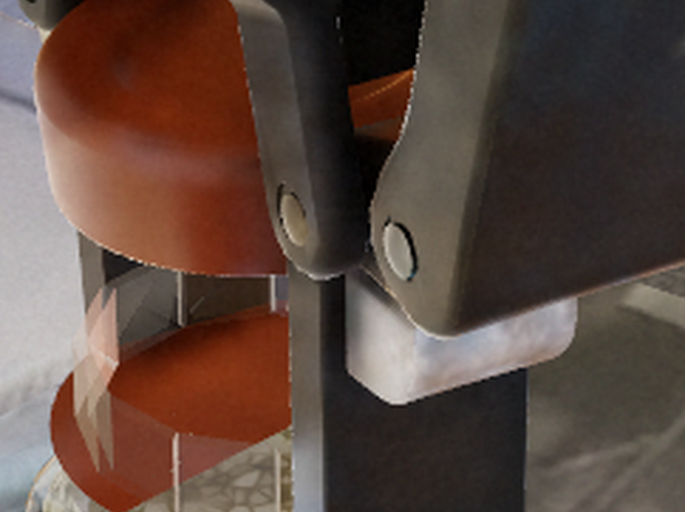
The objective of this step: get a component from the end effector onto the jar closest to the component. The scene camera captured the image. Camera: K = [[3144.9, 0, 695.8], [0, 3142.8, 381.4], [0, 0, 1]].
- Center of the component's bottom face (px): (287, 154)
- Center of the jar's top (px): (274, 338)
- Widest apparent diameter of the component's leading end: 474 px
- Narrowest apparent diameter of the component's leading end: 231 px
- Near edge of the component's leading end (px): (288, 279)
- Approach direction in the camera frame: [-0.07, 0.82, 0.56]
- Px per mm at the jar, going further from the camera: 5.7
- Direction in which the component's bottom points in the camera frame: [0.04, 0.83, 0.56]
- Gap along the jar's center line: 19.9 mm
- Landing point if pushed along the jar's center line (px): (288, 328)
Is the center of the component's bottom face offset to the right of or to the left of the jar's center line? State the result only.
Right
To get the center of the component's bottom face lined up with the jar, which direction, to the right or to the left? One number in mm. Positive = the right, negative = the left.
-1.4
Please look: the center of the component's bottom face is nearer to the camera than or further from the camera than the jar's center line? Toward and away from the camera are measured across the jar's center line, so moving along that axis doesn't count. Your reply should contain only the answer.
Further
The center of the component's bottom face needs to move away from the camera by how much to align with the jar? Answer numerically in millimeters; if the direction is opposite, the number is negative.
-1.7
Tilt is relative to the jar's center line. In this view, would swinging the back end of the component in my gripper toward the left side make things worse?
Yes
